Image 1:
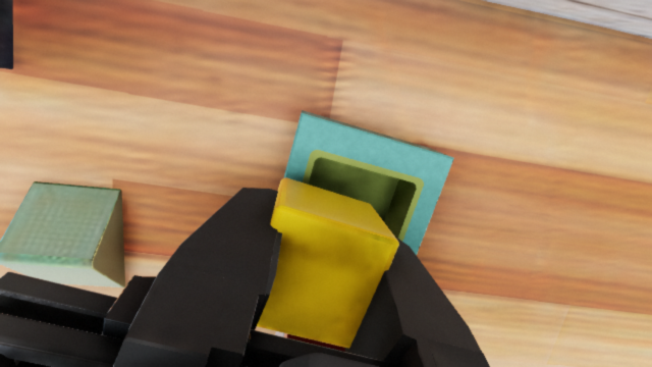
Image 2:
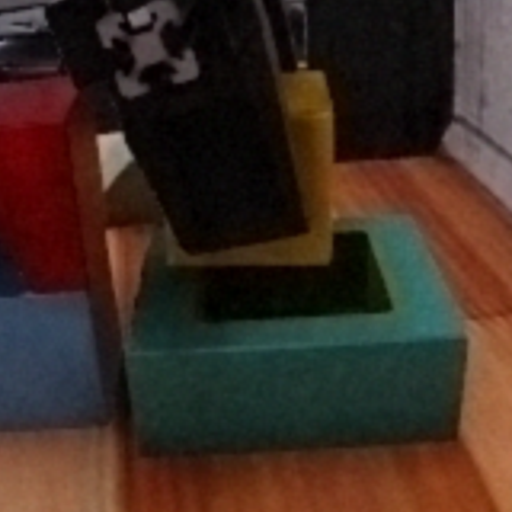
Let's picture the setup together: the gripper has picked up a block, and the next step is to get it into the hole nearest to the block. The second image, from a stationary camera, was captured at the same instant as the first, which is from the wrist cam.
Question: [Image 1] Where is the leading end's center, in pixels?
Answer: (313, 234)

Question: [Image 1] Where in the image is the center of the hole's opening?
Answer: (351, 220)

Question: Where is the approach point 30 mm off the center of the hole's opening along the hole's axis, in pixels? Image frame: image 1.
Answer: (370, 267)

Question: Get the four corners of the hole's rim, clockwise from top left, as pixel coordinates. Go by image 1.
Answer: (316, 155), (418, 184), (383, 277), (287, 255)

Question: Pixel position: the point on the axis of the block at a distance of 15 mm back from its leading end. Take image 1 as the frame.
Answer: (315, 255)

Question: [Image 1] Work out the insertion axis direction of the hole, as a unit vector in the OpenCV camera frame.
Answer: [-0.07, -0.26, 0.96]

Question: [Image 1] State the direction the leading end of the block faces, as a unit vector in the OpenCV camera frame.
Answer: [-0.09, -0.23, 0.97]

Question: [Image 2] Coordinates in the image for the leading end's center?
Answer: (251, 234)

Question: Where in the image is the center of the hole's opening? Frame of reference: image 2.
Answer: (288, 272)

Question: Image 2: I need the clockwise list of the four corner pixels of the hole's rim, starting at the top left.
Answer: (199, 239), (366, 230), (394, 312), (193, 323)

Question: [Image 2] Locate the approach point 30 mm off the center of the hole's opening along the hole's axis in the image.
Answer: (281, 114)

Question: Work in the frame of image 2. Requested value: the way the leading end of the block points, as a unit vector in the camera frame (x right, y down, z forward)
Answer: [0.06, 0.86, 0.51]

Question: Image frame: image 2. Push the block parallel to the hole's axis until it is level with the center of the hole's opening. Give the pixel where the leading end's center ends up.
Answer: (251, 248)

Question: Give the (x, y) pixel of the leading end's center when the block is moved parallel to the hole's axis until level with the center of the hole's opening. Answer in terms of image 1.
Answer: (312, 230)

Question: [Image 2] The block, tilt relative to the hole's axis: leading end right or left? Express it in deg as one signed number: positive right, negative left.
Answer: -1.7

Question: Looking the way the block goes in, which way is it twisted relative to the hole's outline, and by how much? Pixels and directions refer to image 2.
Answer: Clockwise, 2.8°

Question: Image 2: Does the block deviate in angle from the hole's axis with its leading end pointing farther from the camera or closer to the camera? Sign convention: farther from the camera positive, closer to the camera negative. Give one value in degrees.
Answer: 0.7

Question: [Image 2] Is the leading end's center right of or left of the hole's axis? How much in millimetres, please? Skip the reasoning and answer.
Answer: 6.7 mm left

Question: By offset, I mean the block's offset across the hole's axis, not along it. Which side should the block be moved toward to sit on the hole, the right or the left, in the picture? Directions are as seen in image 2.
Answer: right

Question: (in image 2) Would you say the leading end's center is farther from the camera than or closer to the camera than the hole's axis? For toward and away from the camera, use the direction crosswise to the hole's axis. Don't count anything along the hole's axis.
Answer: farther
